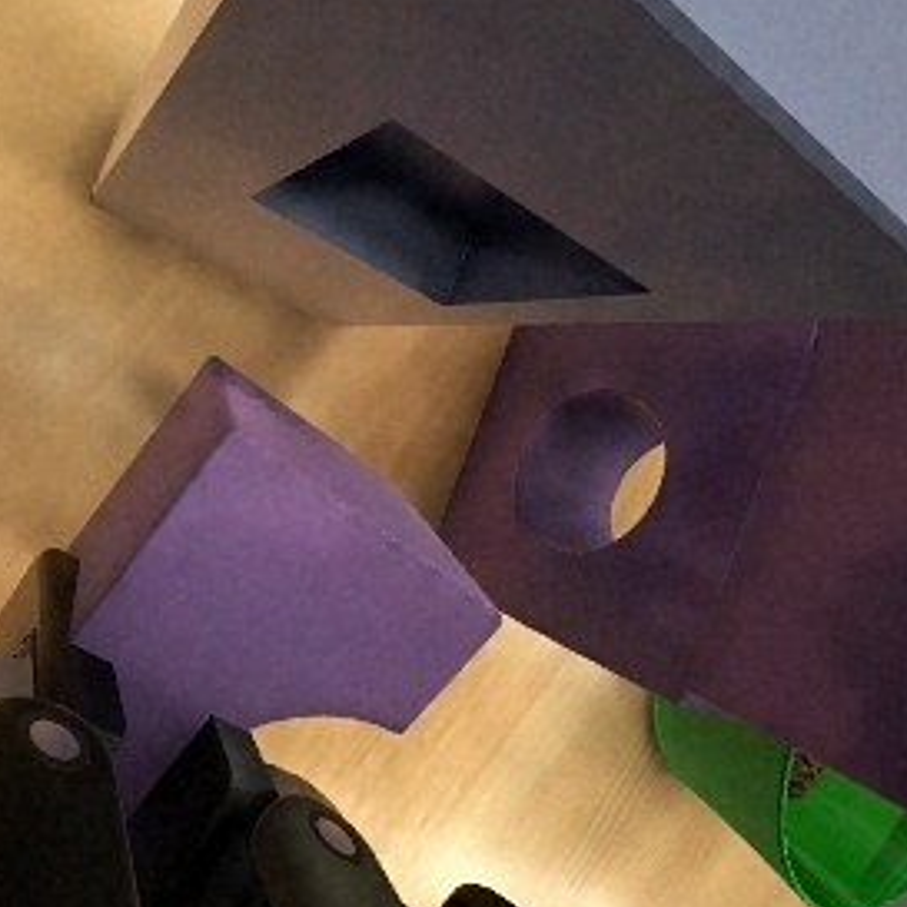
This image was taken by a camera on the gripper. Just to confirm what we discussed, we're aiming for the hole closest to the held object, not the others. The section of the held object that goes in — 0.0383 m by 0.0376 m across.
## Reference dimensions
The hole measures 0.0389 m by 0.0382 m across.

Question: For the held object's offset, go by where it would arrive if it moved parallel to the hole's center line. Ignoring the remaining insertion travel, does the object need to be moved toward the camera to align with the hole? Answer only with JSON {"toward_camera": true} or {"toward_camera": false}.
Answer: {"toward_camera": false}
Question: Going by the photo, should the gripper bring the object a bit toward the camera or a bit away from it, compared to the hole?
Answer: A bit away from the camera, 3.0 mm.
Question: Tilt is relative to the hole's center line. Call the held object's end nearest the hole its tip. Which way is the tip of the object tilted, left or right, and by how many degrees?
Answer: Right, 17 degrees
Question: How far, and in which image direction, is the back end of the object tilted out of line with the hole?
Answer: 17° to the left
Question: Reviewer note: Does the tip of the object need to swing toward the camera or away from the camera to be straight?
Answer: The tip needs to swing 8° away from the camera.
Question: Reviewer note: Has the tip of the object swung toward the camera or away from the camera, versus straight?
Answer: The tip has swung 8° toward the camera.
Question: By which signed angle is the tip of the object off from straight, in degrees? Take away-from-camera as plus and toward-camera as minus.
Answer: -8°
